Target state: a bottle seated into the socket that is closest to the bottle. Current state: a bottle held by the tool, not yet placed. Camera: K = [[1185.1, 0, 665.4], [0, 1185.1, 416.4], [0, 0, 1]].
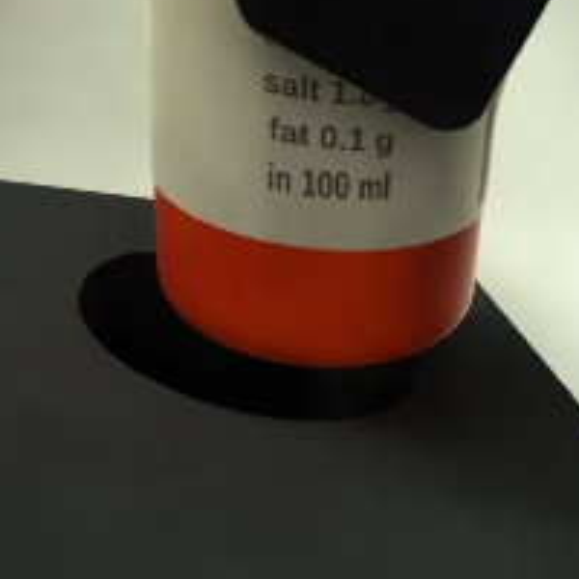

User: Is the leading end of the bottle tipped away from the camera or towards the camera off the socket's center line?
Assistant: away
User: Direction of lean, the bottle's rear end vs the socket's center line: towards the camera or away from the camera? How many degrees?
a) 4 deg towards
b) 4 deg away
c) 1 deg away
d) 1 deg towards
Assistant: a
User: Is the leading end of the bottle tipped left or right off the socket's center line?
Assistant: right
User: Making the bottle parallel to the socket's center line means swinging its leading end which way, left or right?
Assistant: left
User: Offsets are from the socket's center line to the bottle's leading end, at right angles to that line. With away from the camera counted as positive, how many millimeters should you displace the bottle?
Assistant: -1.5 mm
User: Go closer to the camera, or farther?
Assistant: Closer.
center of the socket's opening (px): (259, 327)
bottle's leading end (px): (320, 301)
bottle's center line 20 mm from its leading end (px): (327, 128)
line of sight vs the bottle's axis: 61 deg
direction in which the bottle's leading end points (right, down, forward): [-0.19, 0.82, 0.54]
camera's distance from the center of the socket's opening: 13.7 cm
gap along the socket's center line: 4.2 mm
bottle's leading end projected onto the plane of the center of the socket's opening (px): (310, 334)
